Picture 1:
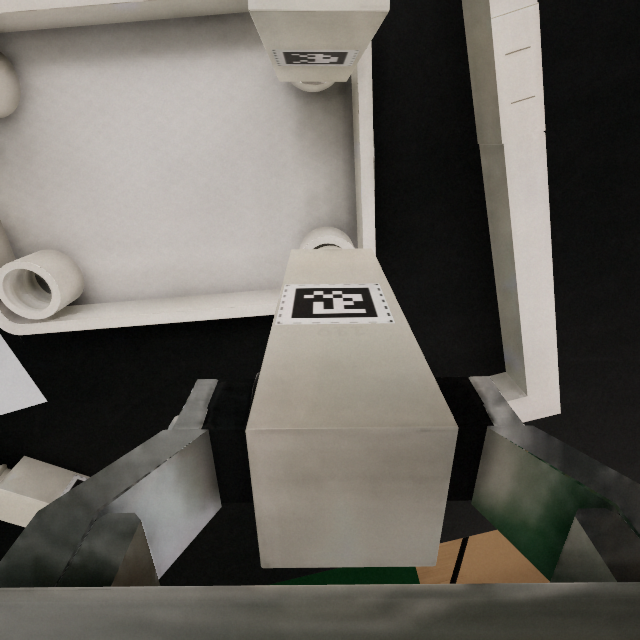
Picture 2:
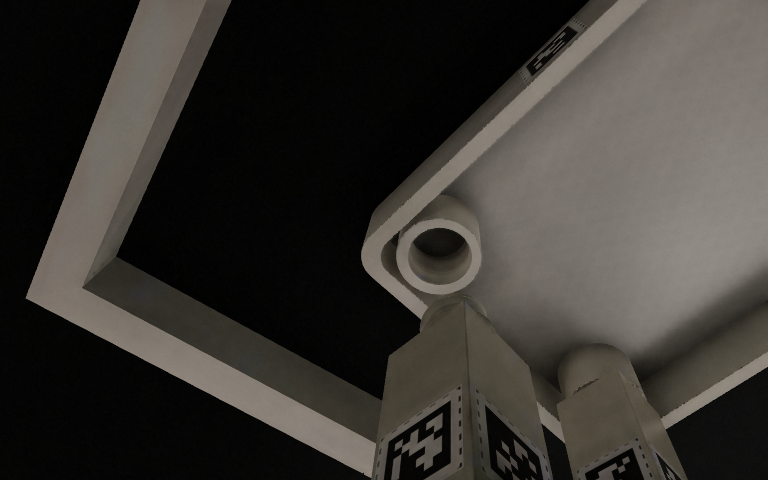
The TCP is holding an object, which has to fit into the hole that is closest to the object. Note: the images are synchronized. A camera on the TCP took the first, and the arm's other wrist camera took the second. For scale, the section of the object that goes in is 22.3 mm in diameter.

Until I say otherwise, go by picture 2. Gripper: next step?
Shift the object 6.3 mm left and 6.3 mm towards the camera. Then guide it straight in.

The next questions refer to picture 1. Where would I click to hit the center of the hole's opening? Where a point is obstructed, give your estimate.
x=327, y=266

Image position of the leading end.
x=329, y=267

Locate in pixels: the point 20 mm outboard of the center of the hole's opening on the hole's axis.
x=329, y=277

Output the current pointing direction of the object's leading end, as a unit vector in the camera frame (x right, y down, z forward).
[0.00, -0.41, 0.91]

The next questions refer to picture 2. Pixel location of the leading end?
x=456, y=317

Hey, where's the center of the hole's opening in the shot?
x=439, y=257

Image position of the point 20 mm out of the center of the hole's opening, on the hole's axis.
x=438, y=282

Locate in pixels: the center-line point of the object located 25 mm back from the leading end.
x=458, y=359

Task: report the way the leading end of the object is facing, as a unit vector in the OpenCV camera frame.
[0.09, -0.40, 0.91]

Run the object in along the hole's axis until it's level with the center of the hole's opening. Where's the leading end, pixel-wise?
x=456, y=271

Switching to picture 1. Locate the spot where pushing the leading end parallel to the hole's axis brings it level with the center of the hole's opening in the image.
x=326, y=249
